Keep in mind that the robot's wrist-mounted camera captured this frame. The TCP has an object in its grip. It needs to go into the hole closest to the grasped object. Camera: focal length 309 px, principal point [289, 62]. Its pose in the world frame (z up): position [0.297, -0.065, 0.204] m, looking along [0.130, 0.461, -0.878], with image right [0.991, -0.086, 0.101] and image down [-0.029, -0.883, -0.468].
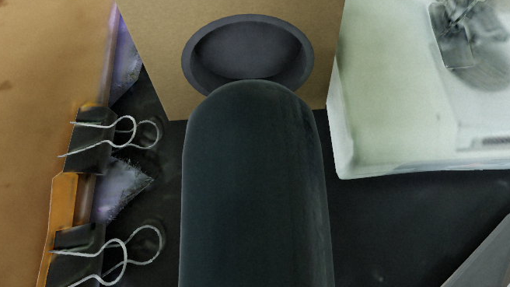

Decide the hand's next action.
Move the object 0.6 cm toward the camera. Then slide it straight in.

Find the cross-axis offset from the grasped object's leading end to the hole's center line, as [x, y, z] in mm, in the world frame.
[-0.3, 1.8, 6.1]

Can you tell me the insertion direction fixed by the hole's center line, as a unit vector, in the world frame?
[0.00, 0.96, -0.28]
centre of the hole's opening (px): [249, 66]
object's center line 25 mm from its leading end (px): [252, 162]
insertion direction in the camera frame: [-0.11, -0.72, 0.69]
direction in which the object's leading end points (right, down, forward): [-0.10, -0.72, 0.69]
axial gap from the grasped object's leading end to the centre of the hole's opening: 1.9 cm
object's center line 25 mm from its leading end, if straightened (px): [253, 162]
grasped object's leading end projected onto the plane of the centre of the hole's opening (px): [250, 75]
